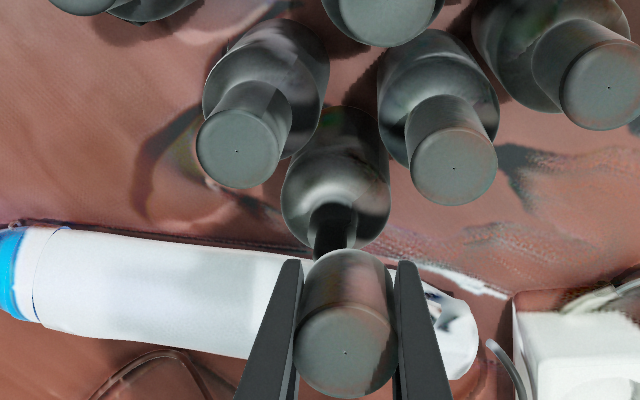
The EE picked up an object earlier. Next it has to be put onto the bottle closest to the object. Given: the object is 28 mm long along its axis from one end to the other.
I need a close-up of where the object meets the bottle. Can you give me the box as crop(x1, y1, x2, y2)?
crop(200, 110, 490, 400)
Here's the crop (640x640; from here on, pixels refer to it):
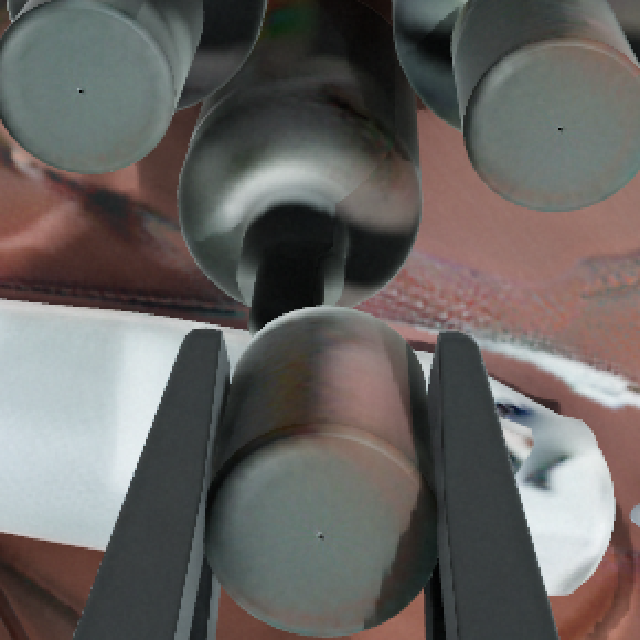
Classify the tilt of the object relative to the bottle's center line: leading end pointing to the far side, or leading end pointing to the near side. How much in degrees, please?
Far side, 9°
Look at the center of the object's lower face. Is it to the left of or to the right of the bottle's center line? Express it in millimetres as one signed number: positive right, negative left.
+6
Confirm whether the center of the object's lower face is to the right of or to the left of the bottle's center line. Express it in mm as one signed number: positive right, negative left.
+6
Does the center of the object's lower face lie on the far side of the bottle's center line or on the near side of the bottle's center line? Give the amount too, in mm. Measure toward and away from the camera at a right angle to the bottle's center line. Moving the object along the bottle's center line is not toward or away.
Near side, 5 mm
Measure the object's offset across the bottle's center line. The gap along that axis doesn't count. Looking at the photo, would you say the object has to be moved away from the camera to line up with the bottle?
Yes
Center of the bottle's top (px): (284,325)
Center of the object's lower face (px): (328,394)
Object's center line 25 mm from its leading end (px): (321,517)
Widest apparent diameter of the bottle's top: 74 px
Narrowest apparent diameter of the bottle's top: 63 px
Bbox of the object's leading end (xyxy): [231, 303, 427, 482]
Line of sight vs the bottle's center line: 31°
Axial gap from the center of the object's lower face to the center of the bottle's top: 21 mm
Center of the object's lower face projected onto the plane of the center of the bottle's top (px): (334,294)
